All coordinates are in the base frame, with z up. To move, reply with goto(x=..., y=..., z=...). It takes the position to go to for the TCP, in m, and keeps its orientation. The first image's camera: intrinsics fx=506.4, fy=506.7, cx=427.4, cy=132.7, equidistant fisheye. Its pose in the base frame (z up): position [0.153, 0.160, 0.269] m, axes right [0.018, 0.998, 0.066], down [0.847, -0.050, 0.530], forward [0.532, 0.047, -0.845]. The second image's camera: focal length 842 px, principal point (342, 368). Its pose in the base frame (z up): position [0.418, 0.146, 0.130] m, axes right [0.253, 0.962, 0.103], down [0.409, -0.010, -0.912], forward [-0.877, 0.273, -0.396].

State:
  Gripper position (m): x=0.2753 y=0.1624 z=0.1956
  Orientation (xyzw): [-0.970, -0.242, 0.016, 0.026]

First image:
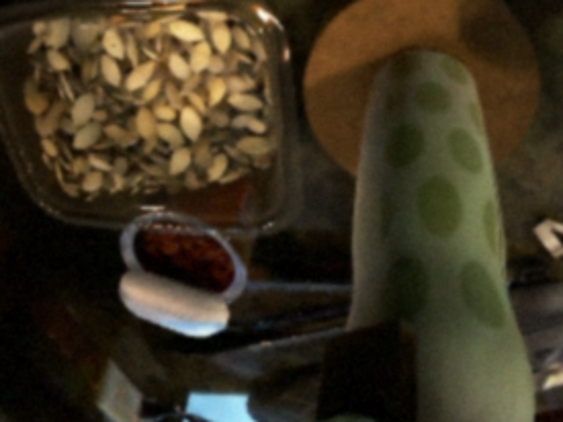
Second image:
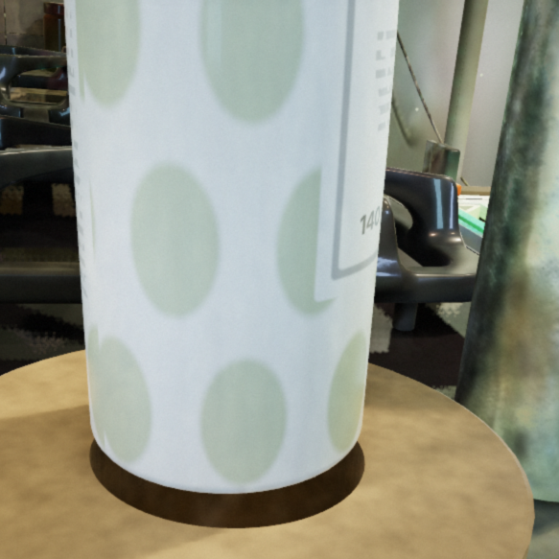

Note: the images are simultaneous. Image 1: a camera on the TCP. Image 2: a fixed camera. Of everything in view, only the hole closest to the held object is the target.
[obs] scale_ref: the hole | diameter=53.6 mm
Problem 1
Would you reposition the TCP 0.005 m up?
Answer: goto(x=0.2753, y=0.1624, z=0.2006)
